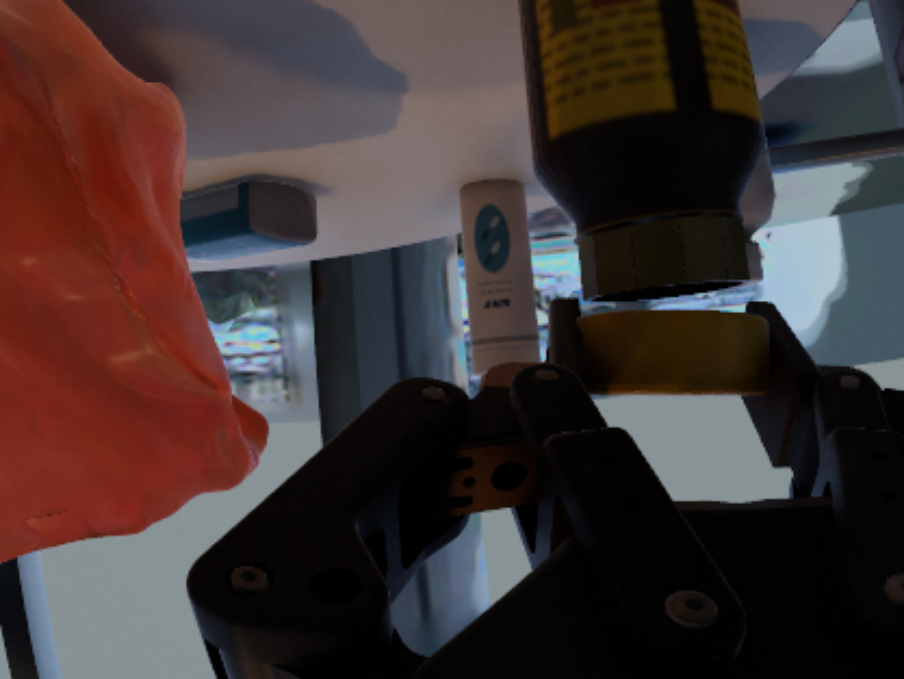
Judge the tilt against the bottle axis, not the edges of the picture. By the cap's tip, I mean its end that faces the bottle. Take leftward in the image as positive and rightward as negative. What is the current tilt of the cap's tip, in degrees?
-7°
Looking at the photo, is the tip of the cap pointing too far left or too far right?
It's pointing too far right.
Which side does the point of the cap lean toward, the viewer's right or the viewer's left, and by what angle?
The viewer's right, 7°
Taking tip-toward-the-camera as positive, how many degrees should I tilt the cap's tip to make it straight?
4 degrees
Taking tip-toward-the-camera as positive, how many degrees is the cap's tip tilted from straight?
-4 degrees
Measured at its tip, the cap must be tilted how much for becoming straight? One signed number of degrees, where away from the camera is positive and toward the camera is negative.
-4°
